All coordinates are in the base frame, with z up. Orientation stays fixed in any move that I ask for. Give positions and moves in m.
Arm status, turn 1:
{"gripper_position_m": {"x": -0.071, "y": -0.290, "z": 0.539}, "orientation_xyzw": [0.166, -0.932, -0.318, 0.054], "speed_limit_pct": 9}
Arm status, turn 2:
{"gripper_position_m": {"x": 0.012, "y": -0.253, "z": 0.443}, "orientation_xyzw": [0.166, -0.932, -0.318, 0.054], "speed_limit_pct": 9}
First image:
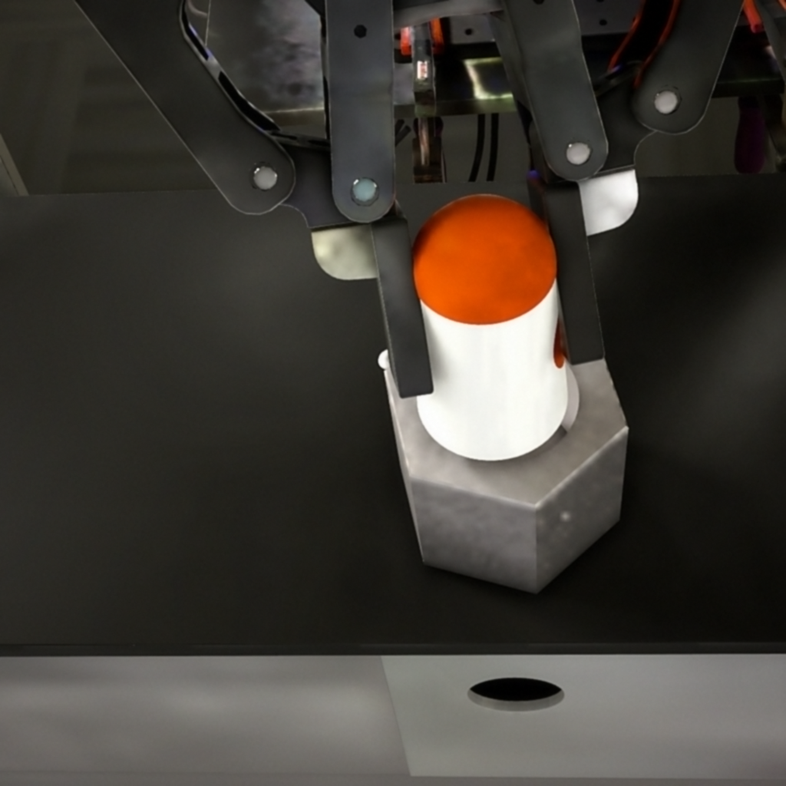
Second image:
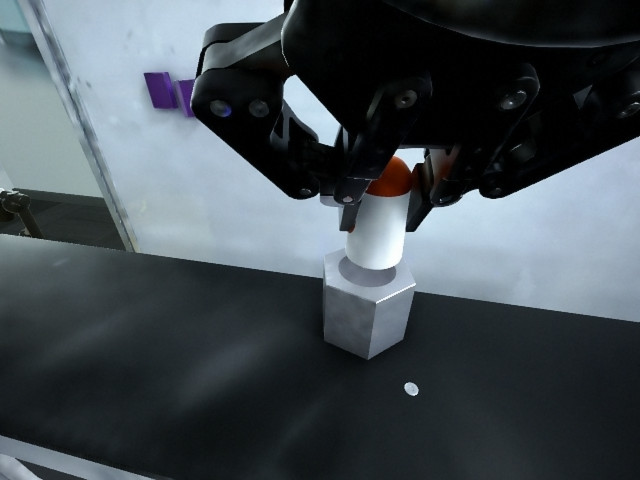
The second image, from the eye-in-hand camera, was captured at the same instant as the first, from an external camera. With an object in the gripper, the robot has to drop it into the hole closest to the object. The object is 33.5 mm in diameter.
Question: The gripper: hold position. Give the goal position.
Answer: {"x": 0.012, "y": -0.253, "z": 0.443}
